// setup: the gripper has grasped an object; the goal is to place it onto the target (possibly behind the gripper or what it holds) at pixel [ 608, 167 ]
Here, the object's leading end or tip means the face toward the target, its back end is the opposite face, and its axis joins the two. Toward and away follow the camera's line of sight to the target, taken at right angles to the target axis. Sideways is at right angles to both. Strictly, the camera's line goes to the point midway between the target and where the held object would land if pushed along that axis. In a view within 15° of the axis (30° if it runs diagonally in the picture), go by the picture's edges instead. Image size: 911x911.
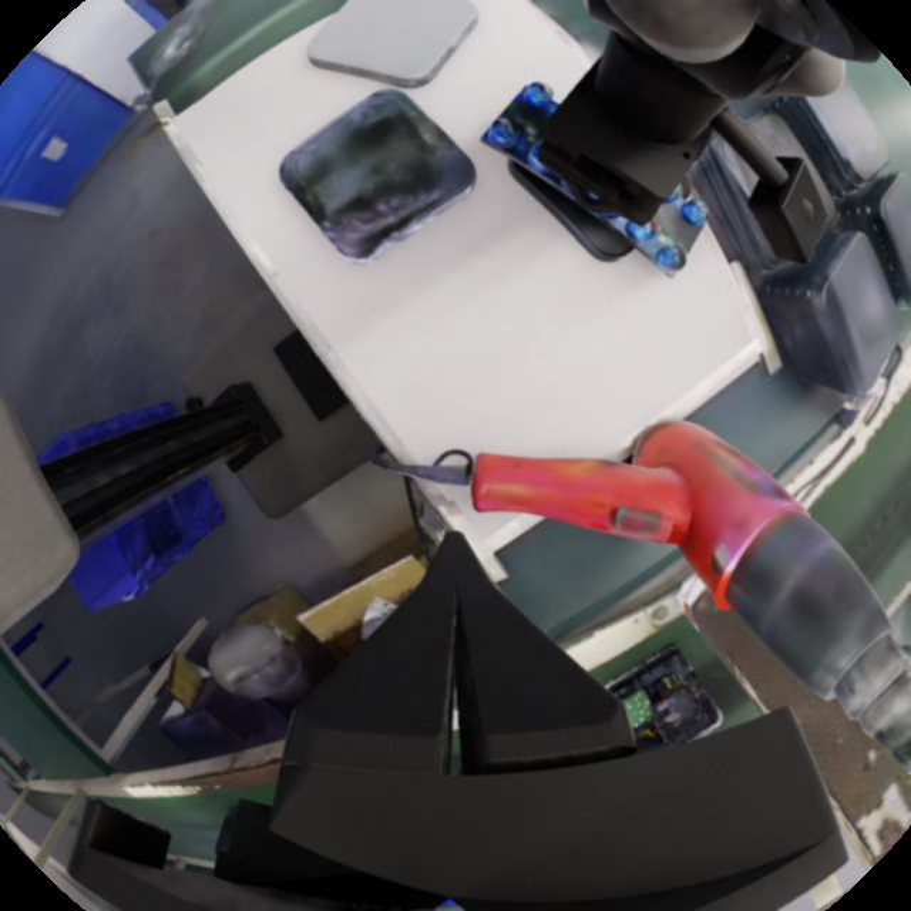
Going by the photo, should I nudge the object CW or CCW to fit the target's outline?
Nudge it 12° CW.

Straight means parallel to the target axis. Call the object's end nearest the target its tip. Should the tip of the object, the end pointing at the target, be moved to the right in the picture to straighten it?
Yes

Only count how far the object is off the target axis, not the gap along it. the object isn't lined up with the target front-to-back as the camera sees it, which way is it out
forward, toward the camera

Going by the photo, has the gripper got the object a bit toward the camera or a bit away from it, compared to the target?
A bit toward the camera, 17.0 mm.
